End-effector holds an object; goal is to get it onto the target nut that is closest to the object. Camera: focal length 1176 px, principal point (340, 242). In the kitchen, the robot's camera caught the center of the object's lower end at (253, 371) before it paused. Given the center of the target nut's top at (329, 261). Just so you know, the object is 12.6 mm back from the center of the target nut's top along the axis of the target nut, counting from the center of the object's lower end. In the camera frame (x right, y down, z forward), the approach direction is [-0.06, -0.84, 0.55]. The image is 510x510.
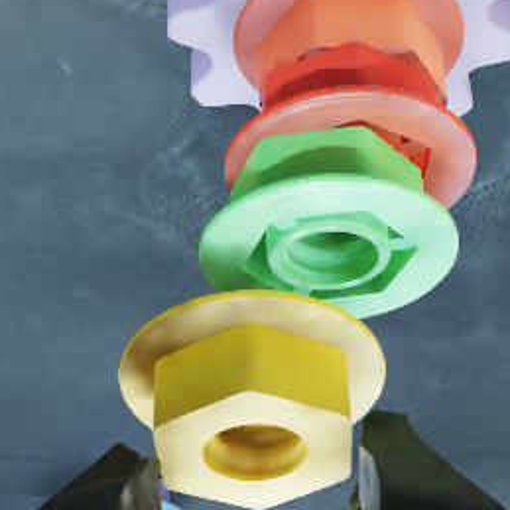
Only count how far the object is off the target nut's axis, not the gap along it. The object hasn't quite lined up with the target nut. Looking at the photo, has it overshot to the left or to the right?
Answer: It has overshot to the left.

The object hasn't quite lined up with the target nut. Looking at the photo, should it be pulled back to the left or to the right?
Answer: It should be pulled back to the right.

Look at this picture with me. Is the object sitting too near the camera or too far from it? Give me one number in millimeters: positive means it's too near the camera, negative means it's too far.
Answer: -6.1 mm

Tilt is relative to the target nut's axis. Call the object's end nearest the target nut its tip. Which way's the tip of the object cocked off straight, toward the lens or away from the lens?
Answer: Away

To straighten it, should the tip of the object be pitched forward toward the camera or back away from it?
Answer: The tip should be pitched forward toward the camera.

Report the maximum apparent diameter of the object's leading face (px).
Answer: 264

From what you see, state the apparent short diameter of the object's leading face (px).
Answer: 157

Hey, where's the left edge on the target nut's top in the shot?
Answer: (198, 266)

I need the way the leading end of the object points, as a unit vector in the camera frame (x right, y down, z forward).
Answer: [-0.07, -0.74, 0.67]

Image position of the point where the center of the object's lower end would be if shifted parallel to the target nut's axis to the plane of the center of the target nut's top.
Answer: (251, 288)

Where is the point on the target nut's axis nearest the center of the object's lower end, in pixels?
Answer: (335, 345)
